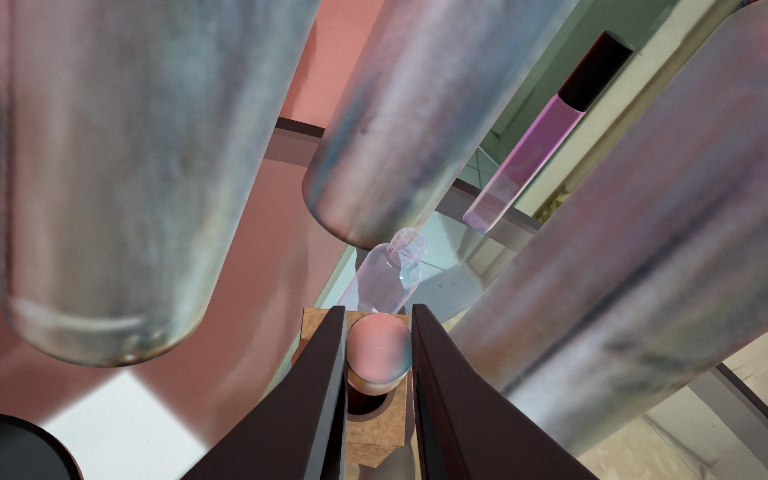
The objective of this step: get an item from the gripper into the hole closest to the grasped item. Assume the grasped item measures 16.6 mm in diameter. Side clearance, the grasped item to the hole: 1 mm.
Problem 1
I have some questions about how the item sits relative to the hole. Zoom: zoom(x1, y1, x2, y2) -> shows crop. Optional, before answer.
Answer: zoom(320, 290, 470, 440)
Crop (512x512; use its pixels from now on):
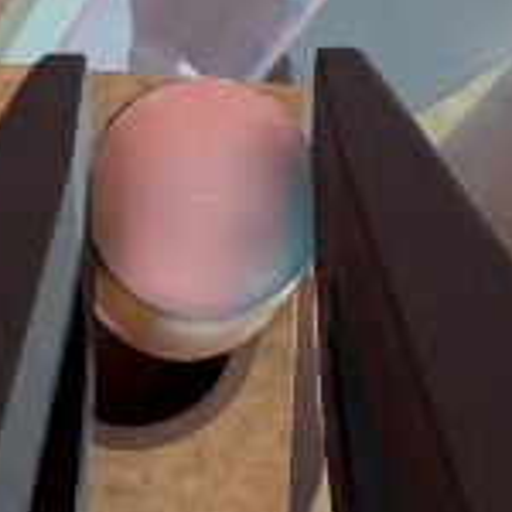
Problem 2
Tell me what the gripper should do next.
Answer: Shift the item 4 mm left and 3 mm down in the image. Then slide it straight in.
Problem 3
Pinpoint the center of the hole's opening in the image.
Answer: (131, 313)
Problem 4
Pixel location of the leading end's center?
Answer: (184, 251)
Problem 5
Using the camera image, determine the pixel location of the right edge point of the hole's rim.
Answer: (240, 313)
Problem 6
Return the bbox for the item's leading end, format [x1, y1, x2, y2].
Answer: [77, 146, 289, 360]
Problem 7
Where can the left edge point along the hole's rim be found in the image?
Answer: (22, 312)
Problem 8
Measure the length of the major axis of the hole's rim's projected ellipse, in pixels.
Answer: 223
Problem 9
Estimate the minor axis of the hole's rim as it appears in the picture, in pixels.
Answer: 216
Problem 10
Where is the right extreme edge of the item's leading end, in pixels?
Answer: (289, 252)
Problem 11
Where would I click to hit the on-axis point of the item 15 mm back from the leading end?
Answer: (198, 214)
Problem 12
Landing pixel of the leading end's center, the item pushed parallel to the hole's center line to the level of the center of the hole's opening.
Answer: (176, 281)
